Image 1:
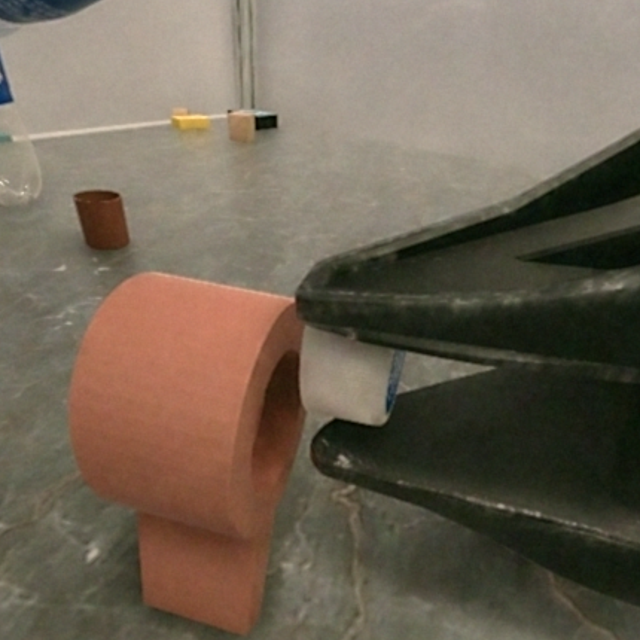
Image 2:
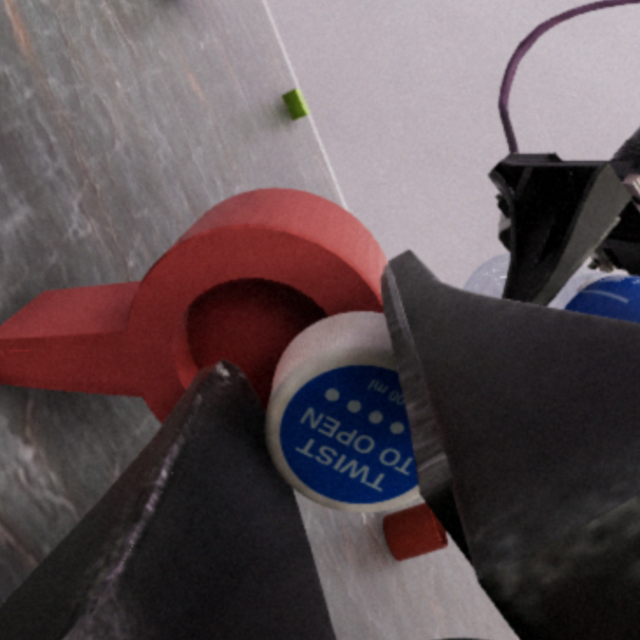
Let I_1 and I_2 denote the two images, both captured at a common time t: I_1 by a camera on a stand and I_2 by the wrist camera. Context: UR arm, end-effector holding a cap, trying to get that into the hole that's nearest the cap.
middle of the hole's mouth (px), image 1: (279, 424)
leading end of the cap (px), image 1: (325, 338)
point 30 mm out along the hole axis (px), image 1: (418, 457)
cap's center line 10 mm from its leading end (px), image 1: (373, 347)
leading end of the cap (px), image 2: (361, 393)
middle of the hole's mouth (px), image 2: (257, 360)
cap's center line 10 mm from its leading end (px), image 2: (361, 421)
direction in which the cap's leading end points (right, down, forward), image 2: [0.02, -0.16, 0.99]
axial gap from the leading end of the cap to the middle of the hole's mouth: 6.0 mm
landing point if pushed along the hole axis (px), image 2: (362, 377)
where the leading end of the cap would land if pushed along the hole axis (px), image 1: (297, 332)
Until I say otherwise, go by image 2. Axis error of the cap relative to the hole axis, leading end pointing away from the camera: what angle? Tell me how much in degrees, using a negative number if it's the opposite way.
3
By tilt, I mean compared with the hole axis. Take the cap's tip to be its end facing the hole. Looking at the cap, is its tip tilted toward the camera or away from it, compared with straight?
away
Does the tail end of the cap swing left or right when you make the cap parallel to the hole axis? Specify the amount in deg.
1 degree left
